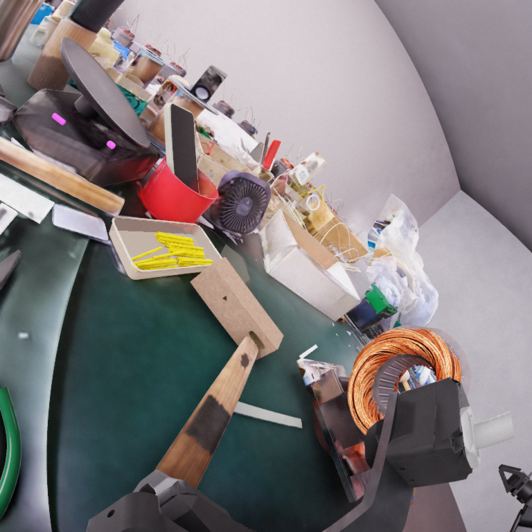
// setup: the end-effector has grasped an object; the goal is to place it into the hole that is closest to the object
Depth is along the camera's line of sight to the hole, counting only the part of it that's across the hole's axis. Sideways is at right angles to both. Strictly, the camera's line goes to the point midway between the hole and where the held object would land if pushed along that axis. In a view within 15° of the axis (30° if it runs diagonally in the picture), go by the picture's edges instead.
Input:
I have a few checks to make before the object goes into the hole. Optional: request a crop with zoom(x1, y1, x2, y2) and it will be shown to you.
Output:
zoom(200, 290, 300, 390)
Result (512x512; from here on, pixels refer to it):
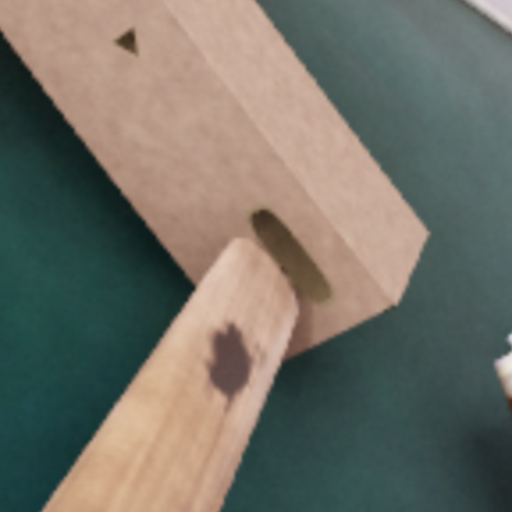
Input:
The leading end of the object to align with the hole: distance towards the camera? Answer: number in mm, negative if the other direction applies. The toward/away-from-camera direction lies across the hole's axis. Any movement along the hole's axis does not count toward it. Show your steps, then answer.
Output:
Leading end at (271, 265), hole at (291, 256)
Gap along the axis ≈ 3.6 mm
Pushed straight in, it lands at (276, 256)
Its miss has a component of 8.0 px further from the camera
Scale that way ≈ 3.77 px/mm
Offset = 8.0 / 3.77 = 2.1 mm
=> 2.1
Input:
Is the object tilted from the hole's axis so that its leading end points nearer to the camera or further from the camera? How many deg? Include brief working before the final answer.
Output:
If it were straight, the object would be seen about 36° from end-on
It's seen about 33° from end-on
Its rear end leans 36 - 33 = 3° nearer to the camera, so its leading end points further from the camera
=> Further, 3°
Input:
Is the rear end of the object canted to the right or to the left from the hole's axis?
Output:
Right
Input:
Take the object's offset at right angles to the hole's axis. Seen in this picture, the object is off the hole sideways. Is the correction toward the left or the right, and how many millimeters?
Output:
Toward the right, 2.6 mm
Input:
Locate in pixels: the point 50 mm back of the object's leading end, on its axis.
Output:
(202, 393)
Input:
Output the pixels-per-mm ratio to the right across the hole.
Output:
4.6
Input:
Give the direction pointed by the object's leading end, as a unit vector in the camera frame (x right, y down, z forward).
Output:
[0.21, -0.22, 0.95]
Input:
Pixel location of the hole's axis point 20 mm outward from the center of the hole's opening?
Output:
(262, 303)
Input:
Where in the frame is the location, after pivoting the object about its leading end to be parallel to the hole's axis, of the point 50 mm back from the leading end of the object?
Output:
(188, 396)
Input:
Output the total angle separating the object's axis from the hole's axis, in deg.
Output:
3°
